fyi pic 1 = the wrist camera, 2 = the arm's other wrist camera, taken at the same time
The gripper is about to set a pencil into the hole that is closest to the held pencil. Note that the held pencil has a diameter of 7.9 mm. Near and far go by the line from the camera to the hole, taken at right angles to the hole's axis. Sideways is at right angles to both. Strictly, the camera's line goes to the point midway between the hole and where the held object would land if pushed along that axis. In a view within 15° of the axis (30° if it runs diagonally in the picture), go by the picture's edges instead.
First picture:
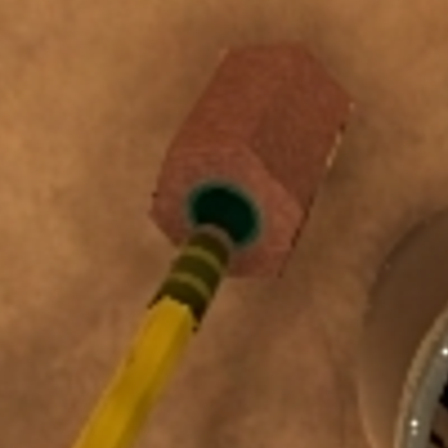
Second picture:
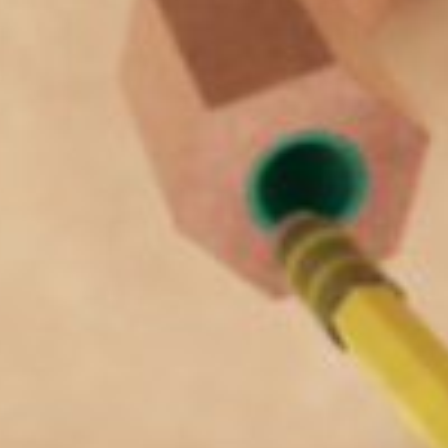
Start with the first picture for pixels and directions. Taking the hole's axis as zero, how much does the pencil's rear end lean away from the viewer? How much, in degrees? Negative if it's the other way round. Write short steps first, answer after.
If it were straight, the pencil would be seen about 39° from end-on
It's seen about 47° from end-on
Its rear end leans 47 - 39 = 8° away from the viewer, so its leading end points toward the viewer
Answer: 8
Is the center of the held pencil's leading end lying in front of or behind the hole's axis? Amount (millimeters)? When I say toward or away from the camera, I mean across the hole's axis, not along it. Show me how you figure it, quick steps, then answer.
The first picture: leading end at [215, 236], hole at [223, 215]
The second picture: leading end at [297, 235], hole at [306, 186]
Let g be the gap along the axis, d the offset away from the first picture's camera, and s the offset to the right in the first picture
s ≈ 0.4 mm
In the first picture it looks 3.5 mm out along the axis: 0.62 g + 0.79 d = 3.5
In the second picture it looks -3.0 mm across the axis (right is positive): 0.96 d + 0.27 s = -3.0
Solving: g = 9.8 mm, d = -3.2 mm
Answer: 3.2 mm in front
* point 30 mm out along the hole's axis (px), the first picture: [162, 327]
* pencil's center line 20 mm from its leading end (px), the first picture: [168, 326]
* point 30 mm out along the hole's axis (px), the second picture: [383, 335]
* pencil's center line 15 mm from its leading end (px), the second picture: [356, 303]
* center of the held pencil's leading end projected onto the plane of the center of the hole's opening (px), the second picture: [275, 190]
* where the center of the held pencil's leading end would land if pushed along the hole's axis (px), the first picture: [233, 203]
